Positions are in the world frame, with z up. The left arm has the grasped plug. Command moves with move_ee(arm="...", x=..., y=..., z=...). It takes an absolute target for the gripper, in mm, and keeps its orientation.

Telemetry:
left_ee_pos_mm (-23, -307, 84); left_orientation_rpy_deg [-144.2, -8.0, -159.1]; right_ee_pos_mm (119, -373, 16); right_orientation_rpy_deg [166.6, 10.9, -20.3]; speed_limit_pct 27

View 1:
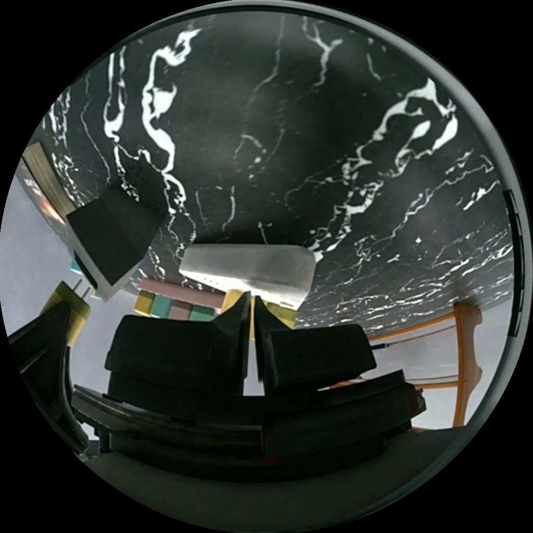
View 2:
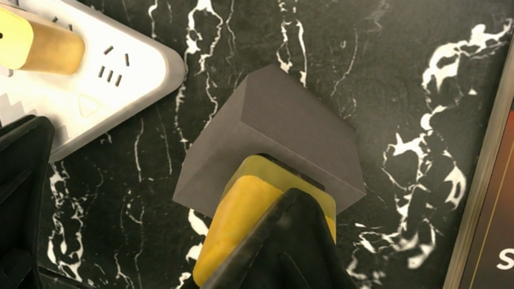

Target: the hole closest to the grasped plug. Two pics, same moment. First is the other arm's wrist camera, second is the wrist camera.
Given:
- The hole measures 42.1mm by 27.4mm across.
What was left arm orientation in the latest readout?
[-144.2, -8.0, -159.1]
